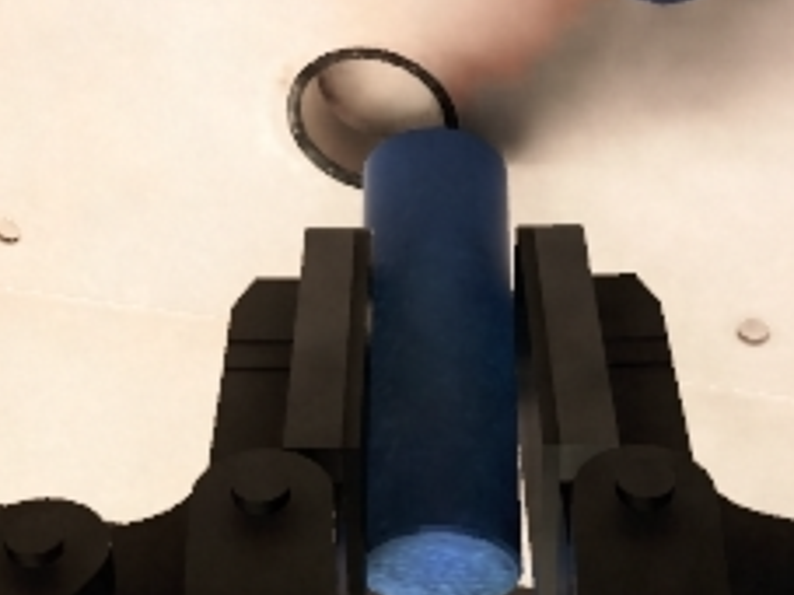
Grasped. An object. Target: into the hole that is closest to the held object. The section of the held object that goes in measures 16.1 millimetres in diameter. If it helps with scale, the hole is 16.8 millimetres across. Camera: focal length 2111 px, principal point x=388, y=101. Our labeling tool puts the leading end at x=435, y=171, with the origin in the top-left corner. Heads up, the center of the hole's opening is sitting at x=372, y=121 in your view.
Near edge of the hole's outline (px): x=390, y=63
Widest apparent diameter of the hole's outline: 149 px
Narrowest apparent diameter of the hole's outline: 118 px
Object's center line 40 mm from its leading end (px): x=438, y=487
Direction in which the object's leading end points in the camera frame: [0.01, -0.74, 0.67]
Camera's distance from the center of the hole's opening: 23.7 cm
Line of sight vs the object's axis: 50°
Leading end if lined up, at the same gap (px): x=361, y=150
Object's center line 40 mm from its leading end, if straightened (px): x=357, y=420
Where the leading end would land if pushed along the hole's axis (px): x=444, y=141
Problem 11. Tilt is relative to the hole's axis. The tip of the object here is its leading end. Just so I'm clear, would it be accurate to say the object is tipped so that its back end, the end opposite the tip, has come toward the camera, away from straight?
No
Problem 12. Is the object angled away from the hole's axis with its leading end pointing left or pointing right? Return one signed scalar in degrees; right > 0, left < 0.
-14
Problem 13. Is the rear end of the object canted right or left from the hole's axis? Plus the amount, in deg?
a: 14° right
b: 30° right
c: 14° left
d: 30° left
a
